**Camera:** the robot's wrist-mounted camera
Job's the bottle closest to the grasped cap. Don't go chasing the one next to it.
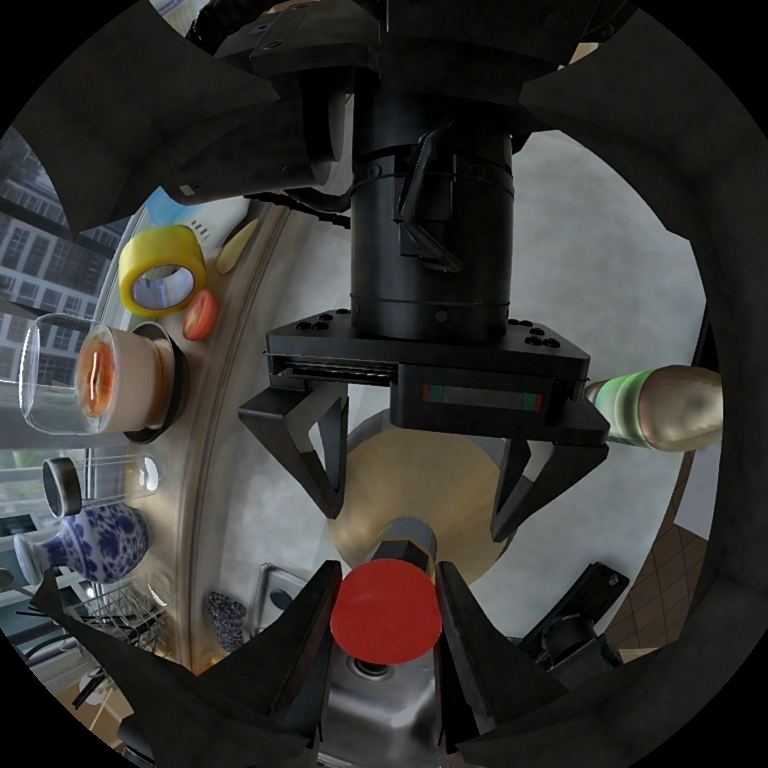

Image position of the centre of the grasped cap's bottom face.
[387, 595]

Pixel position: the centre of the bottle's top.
[390, 588]

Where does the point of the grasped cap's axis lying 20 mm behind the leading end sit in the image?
[385, 633]

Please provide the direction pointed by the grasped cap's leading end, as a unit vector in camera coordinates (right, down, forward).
[0.03, 0.03, 1.00]

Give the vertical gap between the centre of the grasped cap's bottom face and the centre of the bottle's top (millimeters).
5 mm

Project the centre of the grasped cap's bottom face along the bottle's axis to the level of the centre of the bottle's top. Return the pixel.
[390, 588]

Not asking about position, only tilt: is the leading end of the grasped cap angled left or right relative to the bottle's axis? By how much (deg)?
Left, 10.6°

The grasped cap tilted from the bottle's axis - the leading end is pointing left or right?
Left

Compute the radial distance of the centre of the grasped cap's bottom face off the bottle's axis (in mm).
0 mm
